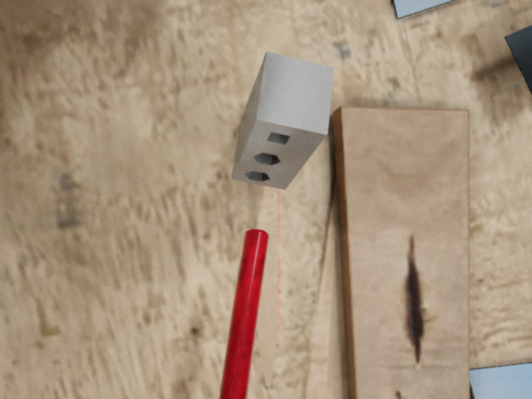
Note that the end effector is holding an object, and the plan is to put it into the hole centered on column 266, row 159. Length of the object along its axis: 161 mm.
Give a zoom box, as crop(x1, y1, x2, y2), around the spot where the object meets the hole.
crop(120, 70, 400, 350)
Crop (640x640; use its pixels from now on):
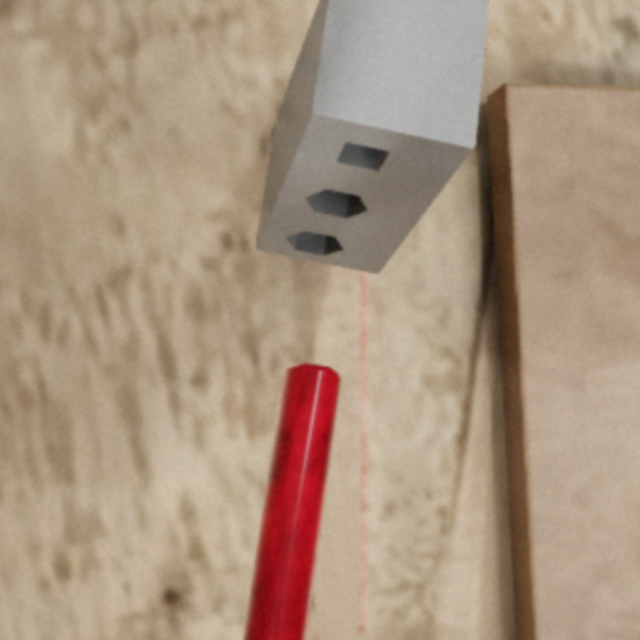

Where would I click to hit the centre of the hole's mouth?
(336, 204)

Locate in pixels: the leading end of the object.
(313, 367)

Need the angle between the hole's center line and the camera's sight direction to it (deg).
65°

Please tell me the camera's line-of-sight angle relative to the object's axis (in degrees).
80°

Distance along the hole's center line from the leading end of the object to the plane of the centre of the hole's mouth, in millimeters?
34.2 mm

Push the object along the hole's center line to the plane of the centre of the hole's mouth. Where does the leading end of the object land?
(339, 181)

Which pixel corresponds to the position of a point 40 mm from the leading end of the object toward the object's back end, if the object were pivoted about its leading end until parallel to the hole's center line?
(279, 618)

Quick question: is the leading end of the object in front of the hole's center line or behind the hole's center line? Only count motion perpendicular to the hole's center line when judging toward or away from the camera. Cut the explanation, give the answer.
In front

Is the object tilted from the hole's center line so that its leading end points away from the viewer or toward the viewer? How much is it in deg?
Toward, 6°

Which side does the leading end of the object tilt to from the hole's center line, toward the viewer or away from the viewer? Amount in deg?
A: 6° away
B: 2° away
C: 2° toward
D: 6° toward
D
